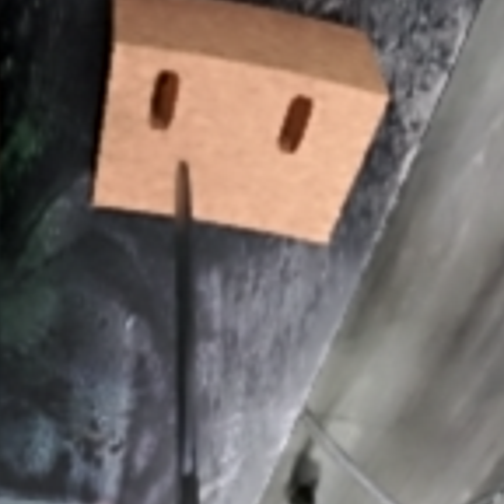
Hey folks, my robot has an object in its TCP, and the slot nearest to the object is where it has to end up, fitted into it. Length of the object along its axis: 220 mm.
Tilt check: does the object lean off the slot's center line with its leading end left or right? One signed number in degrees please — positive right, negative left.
0

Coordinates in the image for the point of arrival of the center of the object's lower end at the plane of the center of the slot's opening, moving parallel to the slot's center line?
(176, 108)

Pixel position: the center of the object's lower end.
(180, 167)

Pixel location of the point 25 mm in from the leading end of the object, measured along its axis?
(183, 227)

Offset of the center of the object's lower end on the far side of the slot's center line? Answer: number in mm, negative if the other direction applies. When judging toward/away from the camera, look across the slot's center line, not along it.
2.7

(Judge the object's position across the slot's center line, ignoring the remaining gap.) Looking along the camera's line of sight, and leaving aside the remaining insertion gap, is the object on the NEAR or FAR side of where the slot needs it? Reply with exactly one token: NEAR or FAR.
FAR

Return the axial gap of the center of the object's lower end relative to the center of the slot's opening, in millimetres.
29.1
